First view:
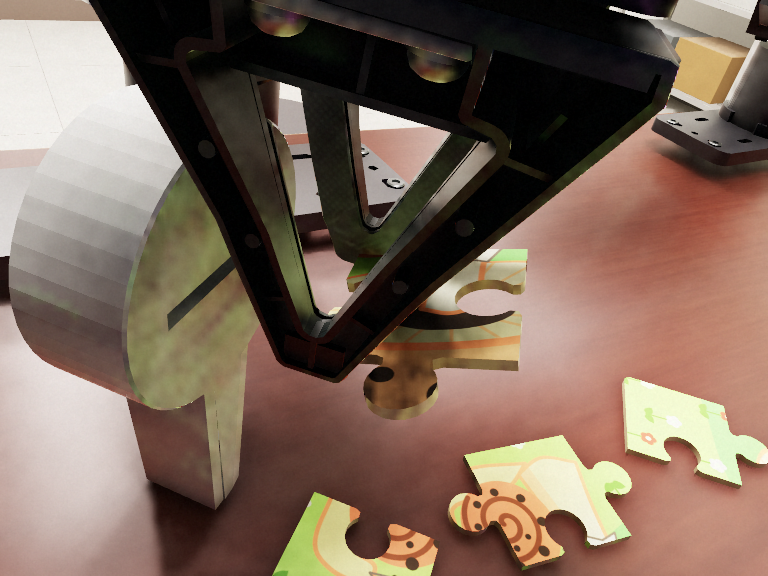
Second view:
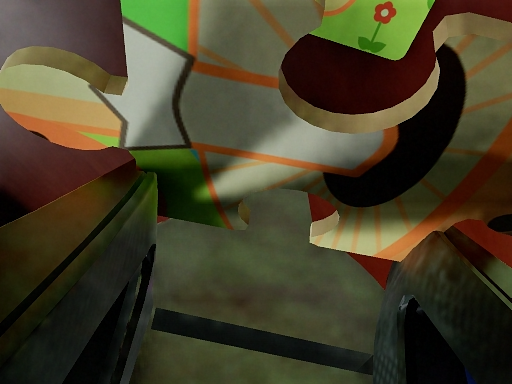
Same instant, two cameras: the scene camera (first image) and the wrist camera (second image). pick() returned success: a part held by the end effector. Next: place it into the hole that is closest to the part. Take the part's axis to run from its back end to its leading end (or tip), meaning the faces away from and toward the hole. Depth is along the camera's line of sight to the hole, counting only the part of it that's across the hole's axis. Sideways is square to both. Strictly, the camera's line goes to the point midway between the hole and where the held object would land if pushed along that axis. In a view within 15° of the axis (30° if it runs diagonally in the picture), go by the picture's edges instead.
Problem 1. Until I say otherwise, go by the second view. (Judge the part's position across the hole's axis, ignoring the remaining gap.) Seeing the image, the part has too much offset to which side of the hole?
The left

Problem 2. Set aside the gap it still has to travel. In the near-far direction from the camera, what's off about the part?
It's too far from the camera.

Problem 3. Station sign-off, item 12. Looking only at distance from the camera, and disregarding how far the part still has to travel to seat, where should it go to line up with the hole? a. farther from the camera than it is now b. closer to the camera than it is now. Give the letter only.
b

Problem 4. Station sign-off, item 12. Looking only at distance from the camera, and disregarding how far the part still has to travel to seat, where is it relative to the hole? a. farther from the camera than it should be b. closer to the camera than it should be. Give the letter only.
a

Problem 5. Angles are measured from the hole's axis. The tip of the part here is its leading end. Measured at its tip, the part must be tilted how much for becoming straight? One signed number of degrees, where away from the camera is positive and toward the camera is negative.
-19°

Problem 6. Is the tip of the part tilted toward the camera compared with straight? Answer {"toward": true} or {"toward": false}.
{"toward": false}
